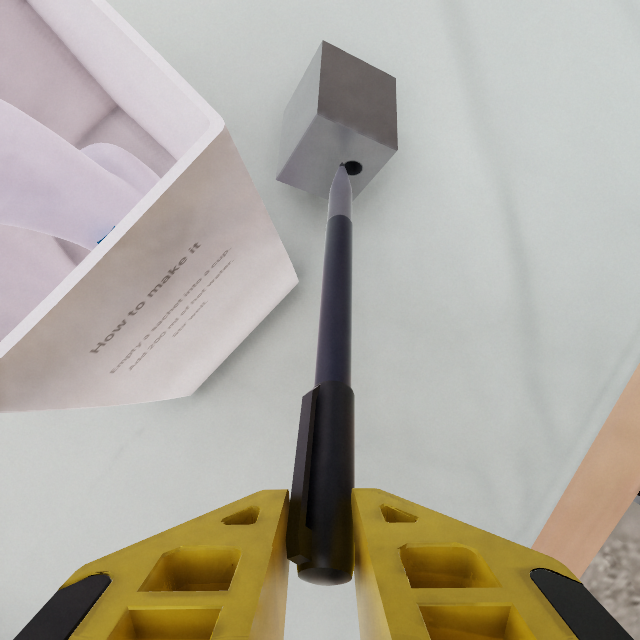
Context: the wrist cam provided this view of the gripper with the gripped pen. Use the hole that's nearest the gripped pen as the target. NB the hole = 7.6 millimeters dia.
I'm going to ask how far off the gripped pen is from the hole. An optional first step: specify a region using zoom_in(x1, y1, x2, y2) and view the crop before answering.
zoom_in(280, 110, 400, 230)
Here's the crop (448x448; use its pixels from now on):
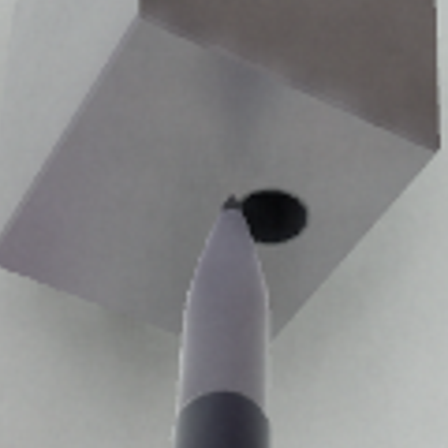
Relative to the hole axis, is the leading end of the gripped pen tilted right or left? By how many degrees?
0 deg
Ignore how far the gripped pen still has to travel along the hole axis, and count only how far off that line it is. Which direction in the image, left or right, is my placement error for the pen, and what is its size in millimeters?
Left, 4 mm
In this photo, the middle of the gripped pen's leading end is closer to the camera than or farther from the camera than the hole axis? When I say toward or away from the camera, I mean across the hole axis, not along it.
closer
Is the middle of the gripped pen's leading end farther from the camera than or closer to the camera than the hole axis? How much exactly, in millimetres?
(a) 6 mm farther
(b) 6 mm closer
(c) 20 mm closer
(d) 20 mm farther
b
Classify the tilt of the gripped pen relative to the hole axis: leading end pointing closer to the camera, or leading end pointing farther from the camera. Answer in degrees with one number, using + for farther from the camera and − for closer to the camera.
18
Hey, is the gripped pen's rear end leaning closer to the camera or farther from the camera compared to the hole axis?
closer
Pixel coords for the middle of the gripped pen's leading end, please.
(232, 198)
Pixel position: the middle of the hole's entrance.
(270, 217)
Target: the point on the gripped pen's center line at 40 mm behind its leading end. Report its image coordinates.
(221, 421)
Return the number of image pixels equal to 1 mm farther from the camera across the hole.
6.9
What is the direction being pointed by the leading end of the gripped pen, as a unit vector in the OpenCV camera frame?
[0.06, -0.71, 0.70]
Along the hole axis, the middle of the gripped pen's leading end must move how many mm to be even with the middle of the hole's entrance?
3 mm
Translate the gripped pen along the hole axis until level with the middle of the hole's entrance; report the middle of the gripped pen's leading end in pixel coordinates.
(232, 177)
